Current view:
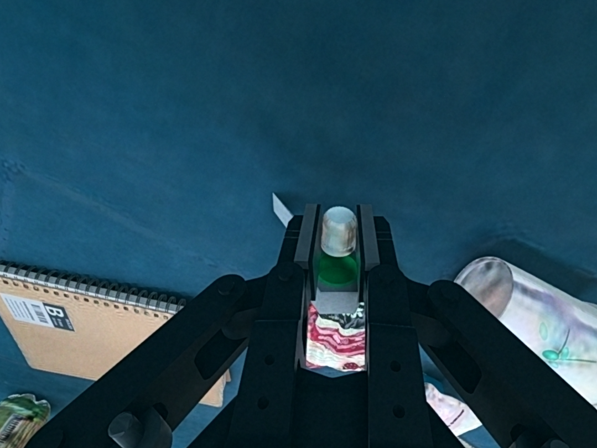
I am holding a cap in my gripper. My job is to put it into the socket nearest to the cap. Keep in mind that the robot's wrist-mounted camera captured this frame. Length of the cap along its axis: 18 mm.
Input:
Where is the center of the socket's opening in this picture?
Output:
(337, 267)

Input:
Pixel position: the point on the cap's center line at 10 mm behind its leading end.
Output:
(339, 228)

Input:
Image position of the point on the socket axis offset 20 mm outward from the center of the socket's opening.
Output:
(340, 236)

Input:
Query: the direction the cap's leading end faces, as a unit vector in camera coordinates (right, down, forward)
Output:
[-0.02, 0.83, 0.56]

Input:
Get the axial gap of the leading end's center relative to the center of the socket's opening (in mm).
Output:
13.1

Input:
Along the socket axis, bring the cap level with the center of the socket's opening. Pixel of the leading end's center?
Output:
(336, 264)

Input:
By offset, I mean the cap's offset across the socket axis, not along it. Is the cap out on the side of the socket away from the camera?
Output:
Yes

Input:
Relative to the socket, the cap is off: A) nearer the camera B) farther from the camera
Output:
B
